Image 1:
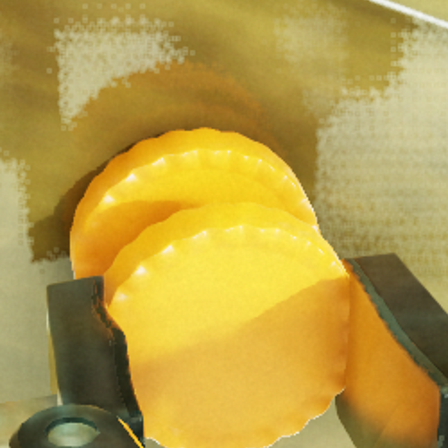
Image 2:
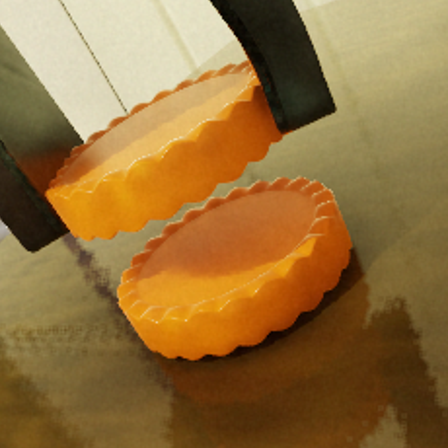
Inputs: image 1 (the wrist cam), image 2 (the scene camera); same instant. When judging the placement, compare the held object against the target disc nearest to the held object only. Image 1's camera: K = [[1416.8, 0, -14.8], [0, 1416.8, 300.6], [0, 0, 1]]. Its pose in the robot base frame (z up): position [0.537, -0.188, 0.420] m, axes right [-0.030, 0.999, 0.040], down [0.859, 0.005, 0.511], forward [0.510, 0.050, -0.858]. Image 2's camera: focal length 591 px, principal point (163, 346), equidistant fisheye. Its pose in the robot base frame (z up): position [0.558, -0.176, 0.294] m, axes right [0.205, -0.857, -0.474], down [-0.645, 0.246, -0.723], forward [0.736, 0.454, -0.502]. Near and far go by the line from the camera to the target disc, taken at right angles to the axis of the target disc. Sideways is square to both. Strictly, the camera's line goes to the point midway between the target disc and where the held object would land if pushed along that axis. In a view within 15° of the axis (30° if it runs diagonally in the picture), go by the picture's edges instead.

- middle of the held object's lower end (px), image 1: (218, 317)
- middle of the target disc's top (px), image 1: (198, 262)
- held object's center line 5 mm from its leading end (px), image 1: (226, 338)
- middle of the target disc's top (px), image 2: (220, 239)
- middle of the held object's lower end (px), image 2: (177, 165)
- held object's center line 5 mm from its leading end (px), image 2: (158, 132)
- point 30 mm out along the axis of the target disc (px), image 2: (104, 36)
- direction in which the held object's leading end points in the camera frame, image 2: [0.49, 0.71, 0.51]
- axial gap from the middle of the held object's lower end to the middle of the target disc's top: 11 mm
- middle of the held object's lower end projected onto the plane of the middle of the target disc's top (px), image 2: (216, 235)
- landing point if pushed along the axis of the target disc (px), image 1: (203, 272)

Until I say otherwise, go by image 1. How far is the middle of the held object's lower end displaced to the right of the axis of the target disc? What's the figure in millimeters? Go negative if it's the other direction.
0

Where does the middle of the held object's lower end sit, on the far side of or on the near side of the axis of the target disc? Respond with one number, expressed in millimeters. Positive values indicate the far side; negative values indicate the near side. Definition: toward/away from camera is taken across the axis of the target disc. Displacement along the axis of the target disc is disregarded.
2

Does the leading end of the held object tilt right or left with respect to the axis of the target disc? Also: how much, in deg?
left, 1°

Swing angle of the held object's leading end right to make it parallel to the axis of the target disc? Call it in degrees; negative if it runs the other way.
1
